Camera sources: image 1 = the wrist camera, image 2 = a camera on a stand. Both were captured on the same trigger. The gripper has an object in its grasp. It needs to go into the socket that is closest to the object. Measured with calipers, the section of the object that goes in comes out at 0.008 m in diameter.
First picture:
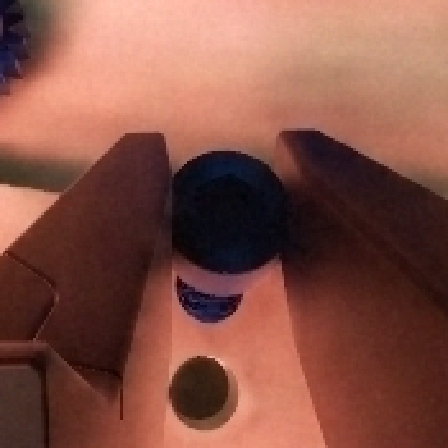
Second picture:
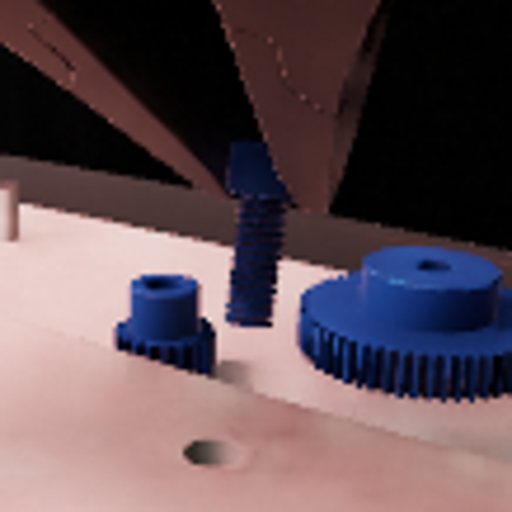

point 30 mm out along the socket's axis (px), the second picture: [214, 261]
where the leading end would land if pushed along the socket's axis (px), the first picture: [201, 291]
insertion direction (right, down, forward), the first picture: [0.00, 0.30, 0.95]
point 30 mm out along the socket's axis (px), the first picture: [221, 412]
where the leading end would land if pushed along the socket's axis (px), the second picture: [245, 418]
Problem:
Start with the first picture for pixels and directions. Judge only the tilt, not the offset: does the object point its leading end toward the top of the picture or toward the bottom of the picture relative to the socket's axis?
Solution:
down
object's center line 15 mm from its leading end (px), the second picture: [260, 228]
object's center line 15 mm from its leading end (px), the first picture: [218, 250]
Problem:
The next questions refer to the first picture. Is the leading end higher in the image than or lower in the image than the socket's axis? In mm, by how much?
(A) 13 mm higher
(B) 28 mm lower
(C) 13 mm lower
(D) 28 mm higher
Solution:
A
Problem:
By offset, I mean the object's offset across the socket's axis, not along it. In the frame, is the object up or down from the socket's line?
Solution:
It's up from the line in the frame.
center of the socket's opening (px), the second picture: [212, 452]
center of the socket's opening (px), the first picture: [204, 392]
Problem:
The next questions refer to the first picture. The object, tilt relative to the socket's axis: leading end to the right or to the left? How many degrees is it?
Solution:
0°
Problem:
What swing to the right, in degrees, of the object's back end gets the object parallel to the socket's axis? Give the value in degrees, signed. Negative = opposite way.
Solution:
0
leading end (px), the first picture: [209, 288]
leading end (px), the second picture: [247, 324]
